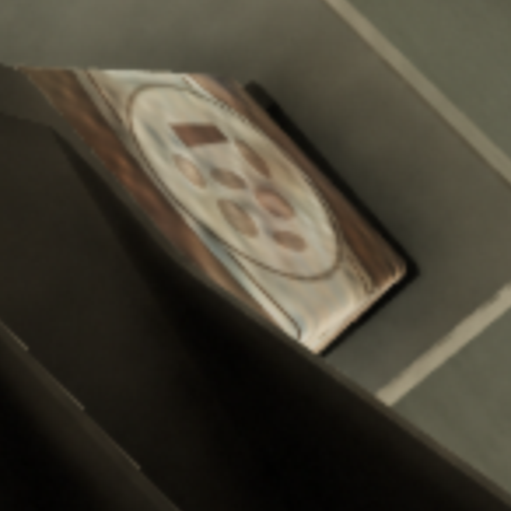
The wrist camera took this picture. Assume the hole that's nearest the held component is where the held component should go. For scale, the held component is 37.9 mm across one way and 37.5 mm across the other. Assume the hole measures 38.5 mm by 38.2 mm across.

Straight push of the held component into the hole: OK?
Not yet. Swing the held component's rear end 7° toward the top of the picture, pivoting on its leading end. Then push it straight in.
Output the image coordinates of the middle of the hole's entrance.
(245,248)
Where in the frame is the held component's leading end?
(228,247)
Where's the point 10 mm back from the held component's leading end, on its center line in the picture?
(199,257)
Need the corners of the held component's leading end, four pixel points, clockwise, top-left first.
(227,71), (411,267), (229,432), (81,231)
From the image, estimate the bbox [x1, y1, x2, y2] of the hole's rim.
[103, 77, 424, 434]
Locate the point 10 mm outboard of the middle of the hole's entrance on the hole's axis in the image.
(216,249)
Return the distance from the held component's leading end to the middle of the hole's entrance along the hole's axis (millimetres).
6.5 mm
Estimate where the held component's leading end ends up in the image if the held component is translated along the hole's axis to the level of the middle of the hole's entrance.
(247,247)
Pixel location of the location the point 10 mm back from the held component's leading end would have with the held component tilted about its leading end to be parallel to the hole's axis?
(197,248)
